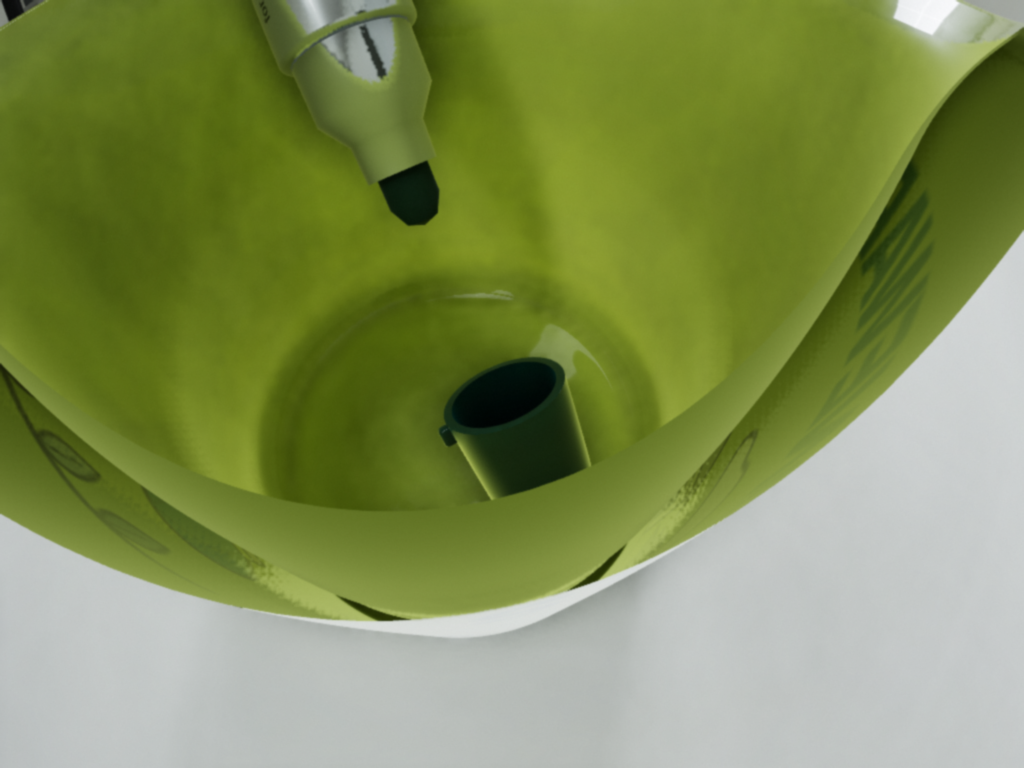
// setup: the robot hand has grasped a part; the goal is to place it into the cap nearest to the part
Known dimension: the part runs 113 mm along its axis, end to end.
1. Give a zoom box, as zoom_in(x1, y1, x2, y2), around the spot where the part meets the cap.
zoom_in(210, 30, 730, 550)
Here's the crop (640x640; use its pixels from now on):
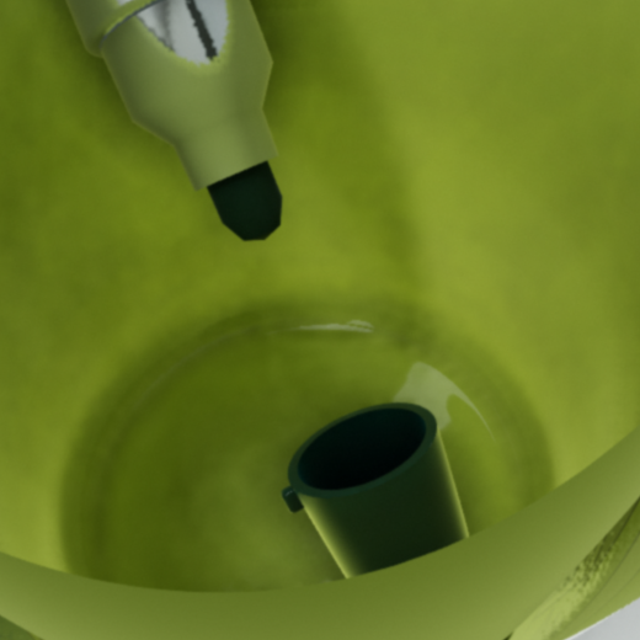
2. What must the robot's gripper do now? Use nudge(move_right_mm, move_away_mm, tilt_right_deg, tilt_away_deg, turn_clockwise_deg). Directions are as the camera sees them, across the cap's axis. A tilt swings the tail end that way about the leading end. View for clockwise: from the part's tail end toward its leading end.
nudge(0.7, -1.9, 0, 0, 0)
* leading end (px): [264, 239]
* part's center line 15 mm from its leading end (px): [207, 102]
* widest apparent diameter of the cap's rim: 136 px
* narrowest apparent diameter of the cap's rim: 66 px
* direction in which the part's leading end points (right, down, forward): [0.33, 0.81, 0.48]
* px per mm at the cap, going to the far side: 4.4
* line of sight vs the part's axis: 82.9 degrees
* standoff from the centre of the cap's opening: 24.5 mm
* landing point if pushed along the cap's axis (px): [351, 441]
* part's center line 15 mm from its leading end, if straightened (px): [207, 102]
